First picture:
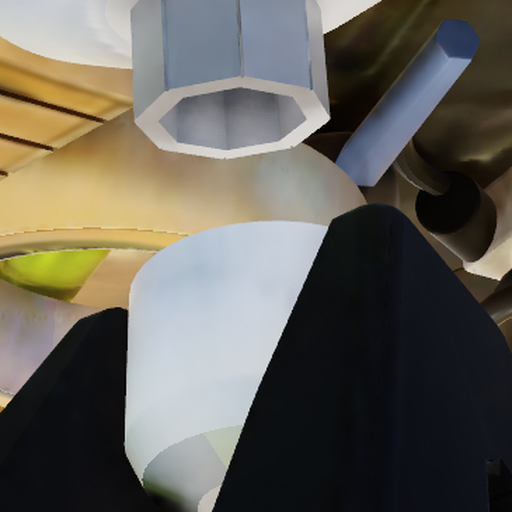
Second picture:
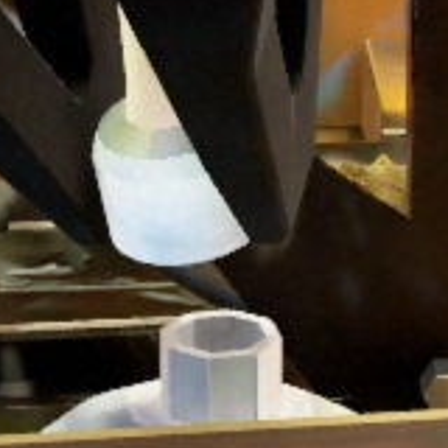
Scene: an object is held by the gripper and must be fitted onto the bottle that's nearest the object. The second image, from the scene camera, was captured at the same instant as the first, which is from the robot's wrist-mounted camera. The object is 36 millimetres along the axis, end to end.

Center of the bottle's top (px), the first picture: (232, 120)
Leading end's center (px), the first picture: (269, 300)
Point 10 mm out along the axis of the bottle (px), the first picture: (241, 270)
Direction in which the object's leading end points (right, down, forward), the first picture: [-0.03, -0.84, 0.54]
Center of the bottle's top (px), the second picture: (220, 333)
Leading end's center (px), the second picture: (191, 218)
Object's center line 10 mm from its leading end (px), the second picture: (173, 132)
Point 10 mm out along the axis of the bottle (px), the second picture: (220, 241)
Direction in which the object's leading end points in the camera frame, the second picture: [0.16, 0.81, 0.56]
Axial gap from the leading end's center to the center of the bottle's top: 13 mm
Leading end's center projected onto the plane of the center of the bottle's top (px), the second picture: (193, 335)
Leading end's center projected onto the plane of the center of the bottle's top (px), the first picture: (256, 103)

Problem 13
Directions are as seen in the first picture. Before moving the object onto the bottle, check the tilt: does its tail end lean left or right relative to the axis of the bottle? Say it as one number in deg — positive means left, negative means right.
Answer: +2

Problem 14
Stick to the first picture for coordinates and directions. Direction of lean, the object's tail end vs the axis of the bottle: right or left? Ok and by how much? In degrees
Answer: 2 deg left

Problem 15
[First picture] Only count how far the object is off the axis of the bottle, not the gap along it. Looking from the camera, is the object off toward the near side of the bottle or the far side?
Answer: Near side

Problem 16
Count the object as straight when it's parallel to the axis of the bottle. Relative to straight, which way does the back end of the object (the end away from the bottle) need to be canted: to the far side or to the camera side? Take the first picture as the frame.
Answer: Far side

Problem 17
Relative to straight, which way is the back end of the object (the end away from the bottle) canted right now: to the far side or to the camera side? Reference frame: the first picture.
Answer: Camera side
